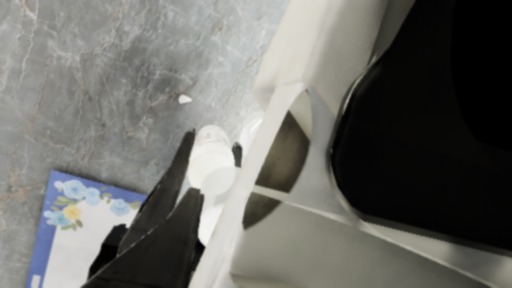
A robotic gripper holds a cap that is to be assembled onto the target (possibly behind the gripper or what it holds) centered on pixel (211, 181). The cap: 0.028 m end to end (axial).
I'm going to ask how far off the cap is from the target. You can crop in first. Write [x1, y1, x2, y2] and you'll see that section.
[160, 140, 270, 250]
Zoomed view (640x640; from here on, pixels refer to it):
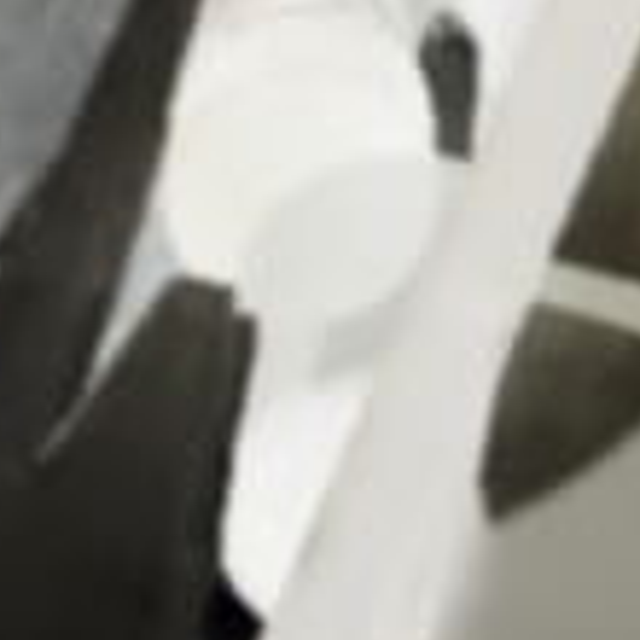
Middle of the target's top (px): (300, 240)
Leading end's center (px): (396, 289)
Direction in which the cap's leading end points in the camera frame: [-0.09, -0.42, 0.90]
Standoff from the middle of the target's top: 5.8 mm
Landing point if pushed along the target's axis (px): (395, 254)

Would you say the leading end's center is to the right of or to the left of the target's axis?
Right

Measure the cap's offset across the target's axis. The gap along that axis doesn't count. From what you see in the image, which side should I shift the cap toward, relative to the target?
The left

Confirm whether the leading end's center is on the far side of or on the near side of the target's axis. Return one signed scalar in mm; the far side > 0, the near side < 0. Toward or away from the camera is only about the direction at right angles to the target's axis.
1.1

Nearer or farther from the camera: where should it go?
nearer

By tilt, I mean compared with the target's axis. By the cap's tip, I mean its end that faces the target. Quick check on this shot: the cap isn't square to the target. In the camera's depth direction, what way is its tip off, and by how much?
Toward the camera, 4°

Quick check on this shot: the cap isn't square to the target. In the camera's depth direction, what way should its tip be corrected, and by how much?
Away from the camera, 4°
